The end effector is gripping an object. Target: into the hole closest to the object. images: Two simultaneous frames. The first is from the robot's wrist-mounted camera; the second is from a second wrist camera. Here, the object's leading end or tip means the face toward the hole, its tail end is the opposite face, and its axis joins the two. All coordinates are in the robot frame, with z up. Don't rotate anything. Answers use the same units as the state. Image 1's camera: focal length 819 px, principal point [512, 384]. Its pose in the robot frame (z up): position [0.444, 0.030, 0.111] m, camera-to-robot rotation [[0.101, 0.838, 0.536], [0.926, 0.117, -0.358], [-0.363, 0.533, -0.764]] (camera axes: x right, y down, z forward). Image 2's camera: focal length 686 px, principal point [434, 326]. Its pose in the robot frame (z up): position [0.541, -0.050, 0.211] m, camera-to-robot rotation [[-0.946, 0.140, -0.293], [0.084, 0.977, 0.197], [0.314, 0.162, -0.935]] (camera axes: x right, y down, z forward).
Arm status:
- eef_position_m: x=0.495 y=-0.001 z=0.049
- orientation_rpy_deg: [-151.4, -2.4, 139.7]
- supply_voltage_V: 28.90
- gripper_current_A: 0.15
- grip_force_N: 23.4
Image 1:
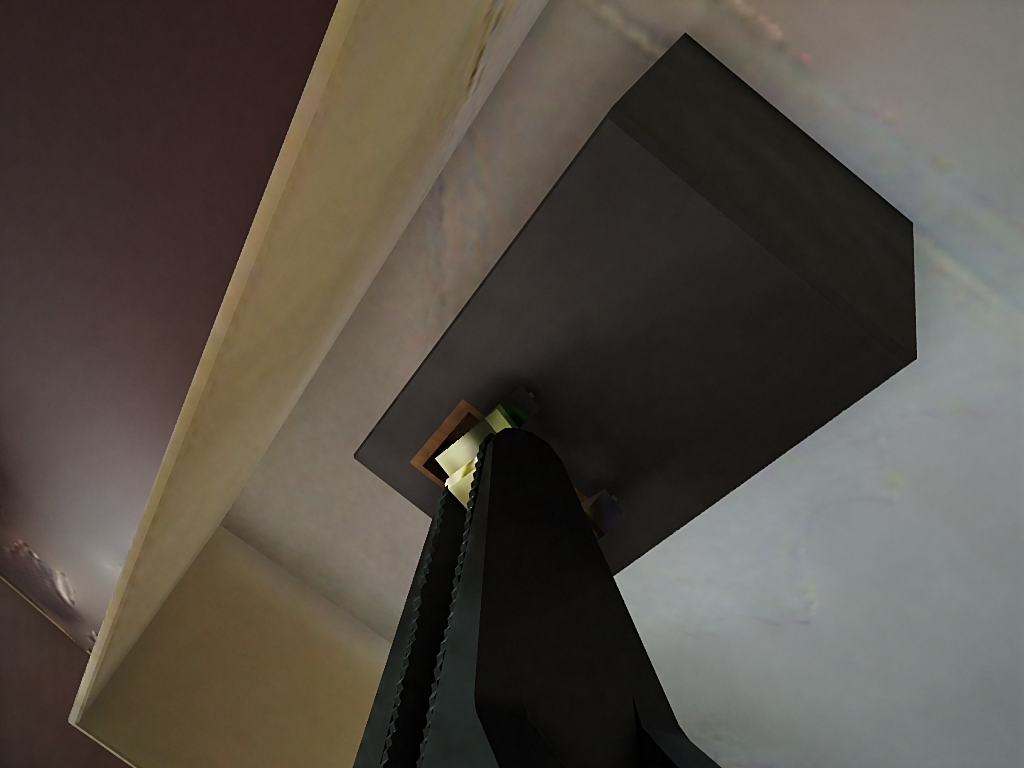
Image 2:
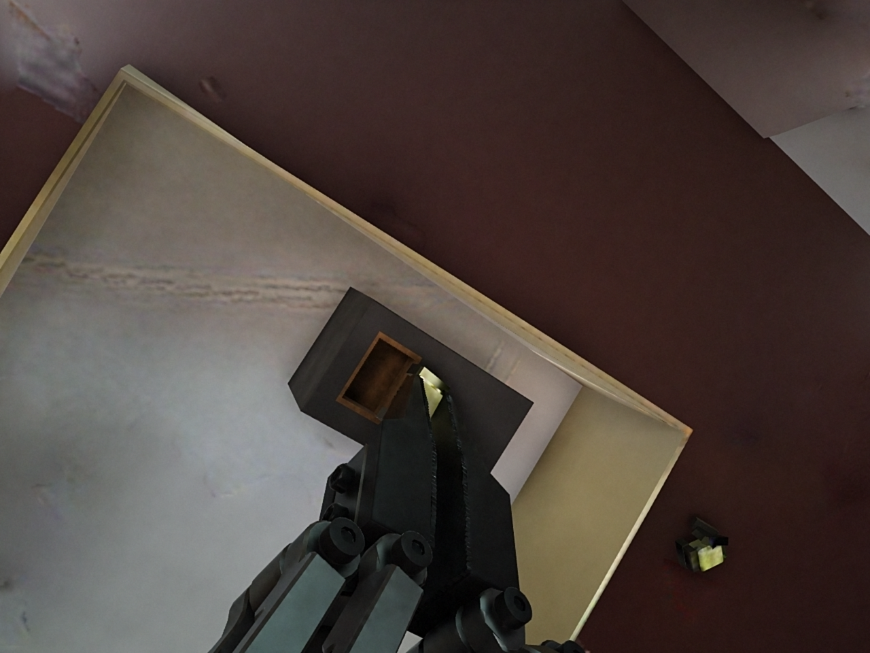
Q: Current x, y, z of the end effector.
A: x=0.495 y=-0.001 z=0.049
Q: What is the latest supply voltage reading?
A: 28.90 V
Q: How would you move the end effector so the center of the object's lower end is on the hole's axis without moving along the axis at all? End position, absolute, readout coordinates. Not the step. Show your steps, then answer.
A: Now at x=0.495 y=-0.001 z=0.049
Move by x=0.006 y=-0.007 z=0.000
x: 0.495 + 0.006 = 0.501
y: -0.001 - 0.007 = -0.008
z: 0.049 + 0.000 = 0.049
Answer: x=0.501 y=-0.008 z=0.049
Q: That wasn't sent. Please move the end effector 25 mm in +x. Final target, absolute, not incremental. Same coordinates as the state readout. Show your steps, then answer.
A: Now at x=0.495 y=-0.001 z=0.049
Move by x=0.025 y=0.000 z=0.000
x: 0.495 + 0.025 = 0.520
y: -0.001 + 0.000 = -0.001
z: 0.049 + 0.000 = 0.049
Answer: x=0.520 y=-0.001 z=0.049
